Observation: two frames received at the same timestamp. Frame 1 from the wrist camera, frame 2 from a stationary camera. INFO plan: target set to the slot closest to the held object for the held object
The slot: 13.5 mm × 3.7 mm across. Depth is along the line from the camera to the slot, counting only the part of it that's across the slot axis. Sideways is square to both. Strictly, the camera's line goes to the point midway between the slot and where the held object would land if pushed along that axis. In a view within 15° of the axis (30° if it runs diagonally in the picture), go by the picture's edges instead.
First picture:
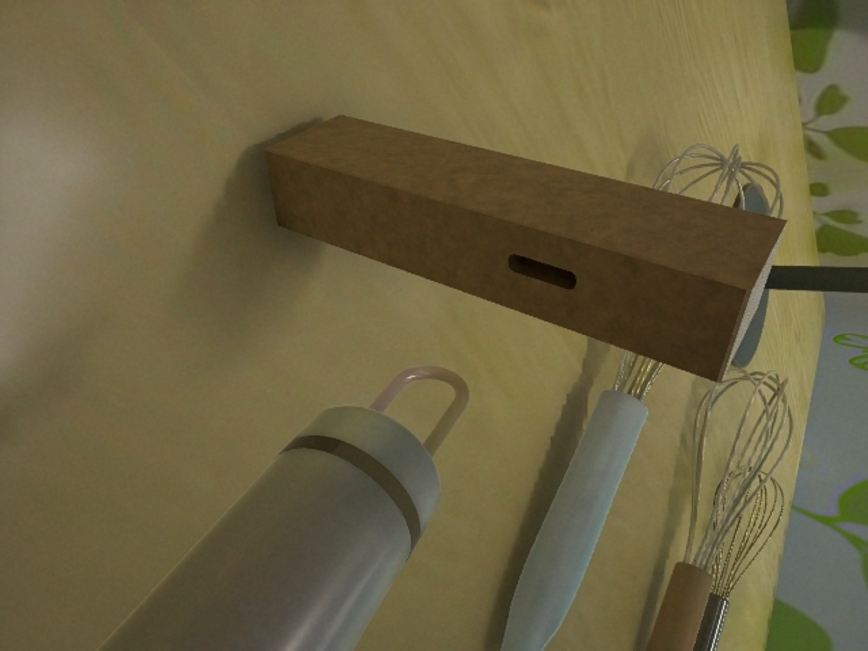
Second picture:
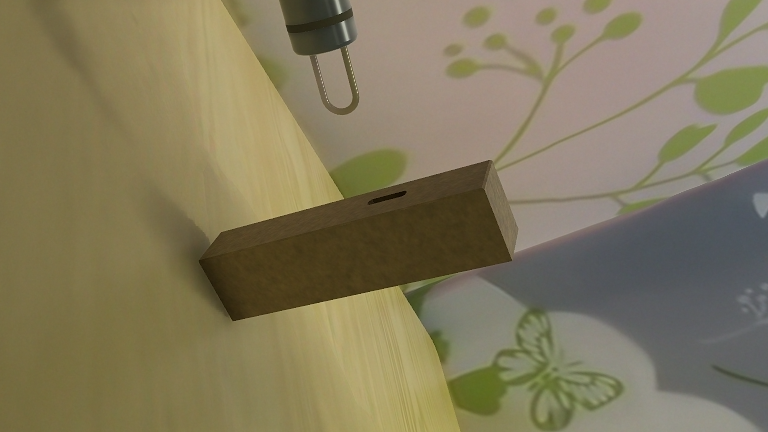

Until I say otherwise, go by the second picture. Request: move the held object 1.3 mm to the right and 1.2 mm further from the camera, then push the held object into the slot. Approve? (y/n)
No. Tilt the held object's rear end 9.1° to the left, pivoting on its leading end. Then make that move, and guide it straight in.
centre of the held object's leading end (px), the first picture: [445, 370]
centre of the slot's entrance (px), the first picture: [541, 271]
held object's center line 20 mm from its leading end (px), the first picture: [379, 457]
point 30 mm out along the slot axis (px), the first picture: [449, 364]
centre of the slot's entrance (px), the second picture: [386, 197]
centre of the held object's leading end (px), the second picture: [344, 114]
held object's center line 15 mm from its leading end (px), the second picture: [331, 65]
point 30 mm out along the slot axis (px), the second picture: [348, 111]
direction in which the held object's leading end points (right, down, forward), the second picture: [0.23, 0.89, 0.39]
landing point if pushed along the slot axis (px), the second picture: [383, 200]
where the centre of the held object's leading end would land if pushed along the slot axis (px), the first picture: [536, 277]
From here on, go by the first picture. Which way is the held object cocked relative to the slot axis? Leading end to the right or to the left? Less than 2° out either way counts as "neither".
left
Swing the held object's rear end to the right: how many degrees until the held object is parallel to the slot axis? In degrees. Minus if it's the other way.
-5.3
